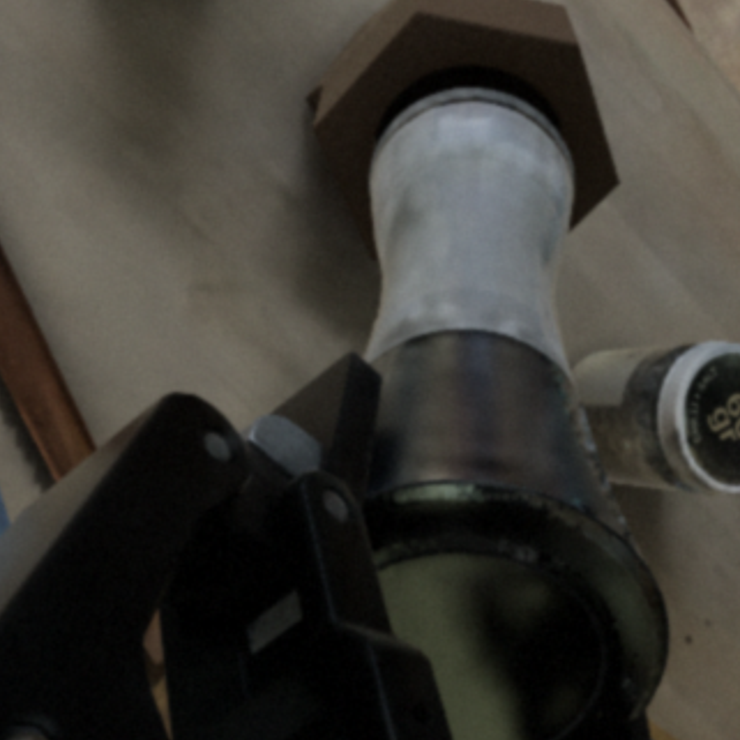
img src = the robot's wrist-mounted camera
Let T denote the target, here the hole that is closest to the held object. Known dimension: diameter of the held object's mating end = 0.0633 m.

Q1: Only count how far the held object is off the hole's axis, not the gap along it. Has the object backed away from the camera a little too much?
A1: No

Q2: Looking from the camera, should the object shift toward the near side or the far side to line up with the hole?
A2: Far side

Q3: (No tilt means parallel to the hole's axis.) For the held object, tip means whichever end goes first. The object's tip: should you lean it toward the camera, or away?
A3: toward

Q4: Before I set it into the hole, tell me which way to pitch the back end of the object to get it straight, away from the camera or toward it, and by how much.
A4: Away from the camera by 3.5°

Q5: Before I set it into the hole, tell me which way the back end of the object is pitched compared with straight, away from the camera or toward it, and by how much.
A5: Toward the camera by 3.5°

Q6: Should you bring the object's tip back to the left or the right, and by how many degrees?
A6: The left, 2.4°
